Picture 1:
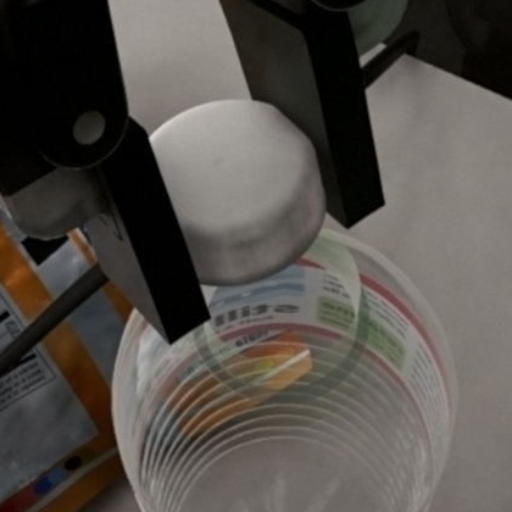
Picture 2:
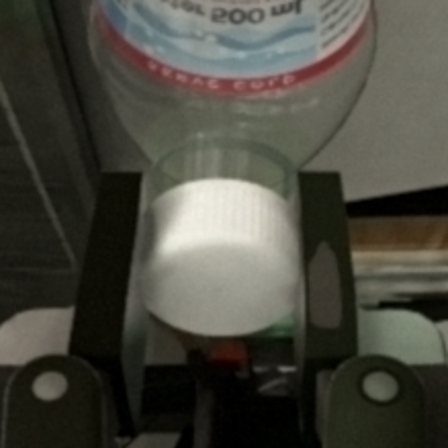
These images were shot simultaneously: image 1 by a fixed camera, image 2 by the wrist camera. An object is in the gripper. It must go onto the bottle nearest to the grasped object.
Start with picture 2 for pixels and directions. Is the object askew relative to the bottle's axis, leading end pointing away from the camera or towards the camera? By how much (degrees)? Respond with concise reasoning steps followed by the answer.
If it were straight, the object would be seen about 64° from end-on
It's seen about 49° from end-on
Its tail end leans 64 - 49 = 15° towards the camera, so its leading end points away from the camera
=> Away, 15°
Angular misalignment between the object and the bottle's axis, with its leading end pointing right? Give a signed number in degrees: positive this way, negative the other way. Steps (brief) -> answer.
Leading end at (221, 237)
10 mm back along its center line: (219, 286)
If it were straight, that would be at (218, 294)
The difference has a component of 1.0 px right
At about 6.33 px/mm, that's 1.0 / 6.33 = 0.2 mm
Its tail end leans asin(0.2 / 10) = 1° that way, so its leading end points left
=> -1
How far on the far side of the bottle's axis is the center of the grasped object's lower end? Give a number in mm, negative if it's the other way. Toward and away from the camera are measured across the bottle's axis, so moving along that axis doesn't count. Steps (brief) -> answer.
Picture 2: leading end at (221, 237), bottle at (224, 183)
Picture 1: leading end at (234, 212), bottle at (280, 315)
Let g be the gap along the axis, d the offset away from picture 2's camera, and s the offset to the right in picture 2
s ≈ -0.1 mm
In picture 2 it looks 9.0 mm out along the axis: 0.87 g + 0.5 d = 9.0
In picture 1 it looks 15.4 mm out along the axis: 0.38 g - 0.78 d + 0.49 s = 15.4
Solving: g = 17.0 mm, d = -11.5 mm
=> -11.5
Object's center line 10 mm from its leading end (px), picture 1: (222, 168)
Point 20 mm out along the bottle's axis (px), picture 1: (278, 261)
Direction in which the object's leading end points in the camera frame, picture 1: [0.19, 0.64, 0.74]
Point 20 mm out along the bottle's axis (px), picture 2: (219, 280)
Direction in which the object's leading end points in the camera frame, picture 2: [0.01, -0.76, 0.64]
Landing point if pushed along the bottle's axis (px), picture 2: (225, 150)
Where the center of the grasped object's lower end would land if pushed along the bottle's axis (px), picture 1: (239, 261)
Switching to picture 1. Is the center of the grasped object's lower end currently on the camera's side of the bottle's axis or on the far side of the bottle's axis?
Far side
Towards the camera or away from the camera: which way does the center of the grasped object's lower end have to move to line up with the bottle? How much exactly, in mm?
Towards, 9.8 mm
